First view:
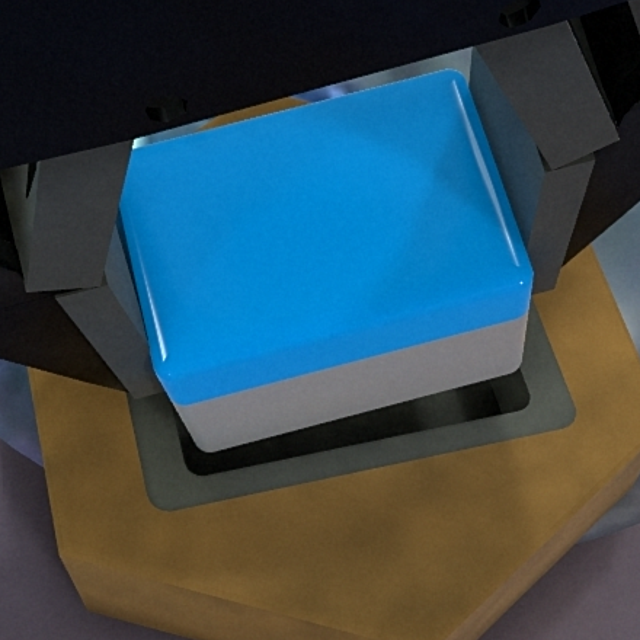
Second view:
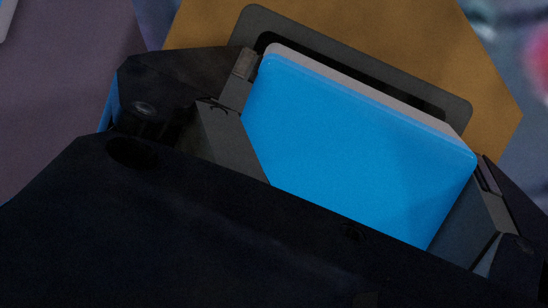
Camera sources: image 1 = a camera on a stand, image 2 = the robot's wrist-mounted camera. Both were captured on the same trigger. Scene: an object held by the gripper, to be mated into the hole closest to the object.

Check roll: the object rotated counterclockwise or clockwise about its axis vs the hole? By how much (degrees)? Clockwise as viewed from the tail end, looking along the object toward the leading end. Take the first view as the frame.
Clockwise, 0.5°

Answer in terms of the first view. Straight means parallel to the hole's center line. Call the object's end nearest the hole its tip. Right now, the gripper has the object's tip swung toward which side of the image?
Right

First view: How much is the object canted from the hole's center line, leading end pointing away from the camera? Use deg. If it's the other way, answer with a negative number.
+7.1

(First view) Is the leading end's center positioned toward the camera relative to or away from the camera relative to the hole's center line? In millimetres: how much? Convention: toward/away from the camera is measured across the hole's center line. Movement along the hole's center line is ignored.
Away, 0.3 mm
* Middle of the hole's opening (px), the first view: [334, 335]
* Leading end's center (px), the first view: [334, 313]
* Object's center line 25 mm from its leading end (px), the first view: [316, 220]
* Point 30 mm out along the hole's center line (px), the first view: [338, 207]
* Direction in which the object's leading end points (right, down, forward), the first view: [0.04, 0.30, 0.95]
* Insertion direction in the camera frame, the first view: [-0.07, 0.41, 0.91]
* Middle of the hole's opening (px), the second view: [325, 141]
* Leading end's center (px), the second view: [331, 146]
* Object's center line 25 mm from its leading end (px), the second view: [336, 179]
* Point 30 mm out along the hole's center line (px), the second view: [354, 177]
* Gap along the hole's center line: 5.6 mm
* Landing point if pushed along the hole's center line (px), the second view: [326, 140]
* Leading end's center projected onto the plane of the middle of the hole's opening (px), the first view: [334, 334]
